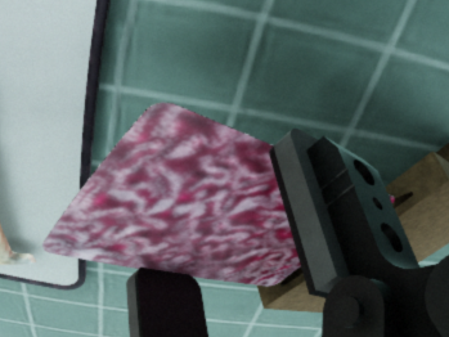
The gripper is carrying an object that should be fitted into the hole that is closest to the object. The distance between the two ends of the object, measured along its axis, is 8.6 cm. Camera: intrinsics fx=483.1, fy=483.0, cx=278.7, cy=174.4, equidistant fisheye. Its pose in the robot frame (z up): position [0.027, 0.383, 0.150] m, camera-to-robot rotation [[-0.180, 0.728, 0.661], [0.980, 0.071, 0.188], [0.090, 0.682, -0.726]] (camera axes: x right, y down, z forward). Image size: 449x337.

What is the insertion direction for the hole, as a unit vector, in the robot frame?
[0.52, 0.81, -0.27]
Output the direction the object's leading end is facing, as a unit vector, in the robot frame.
[0.52, 0.81, -0.28]
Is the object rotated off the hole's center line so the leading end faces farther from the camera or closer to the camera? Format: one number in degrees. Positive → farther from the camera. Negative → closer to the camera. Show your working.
Leading end at (331, 245)
50 mm back along its center line: (213, 218)
If it were straight, that would be at (212, 216)
The difference has a component of 1.3 px closer to the camera
At about 2.4 px/mm, that's 1.3 / 2.4 = 0.5 mm
Its back end leans asin(0.5 / 50) = 1° that way, so its leading end points farther from the camera
So: 1
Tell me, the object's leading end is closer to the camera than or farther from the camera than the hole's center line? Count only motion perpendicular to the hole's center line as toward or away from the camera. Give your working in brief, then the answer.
Leading end at (331, 245), hole at (339, 238)
Gap along the axis ≈ 6.2 mm
Pushed straight in, it lands at (342, 248)
Its miss has a component of 4.8 px closer to the camera
Scale that way ≈ 2.35 px/mm
Offset = 4.8 / 2.35 = 2.0 mm
So: closer
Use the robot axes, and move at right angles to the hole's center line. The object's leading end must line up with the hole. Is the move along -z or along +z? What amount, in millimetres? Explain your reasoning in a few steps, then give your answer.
Move down in the image ≈ -2.9 mm, along [0.68, -0.19, 0.71]
Move farther from the camera ≈ 2.0 mm, along [0.53, -0.55, -0.65]
z: -2.9 × 0.71 + 2.0 × -0.65 = -3.4 mm
So: 3.4 mm -z
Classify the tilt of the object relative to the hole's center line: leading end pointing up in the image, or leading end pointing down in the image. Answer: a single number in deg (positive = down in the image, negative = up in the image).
0
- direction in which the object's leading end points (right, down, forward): [0.67, 0.24, 0.70]
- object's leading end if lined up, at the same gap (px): (328, 235)
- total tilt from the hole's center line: 1°
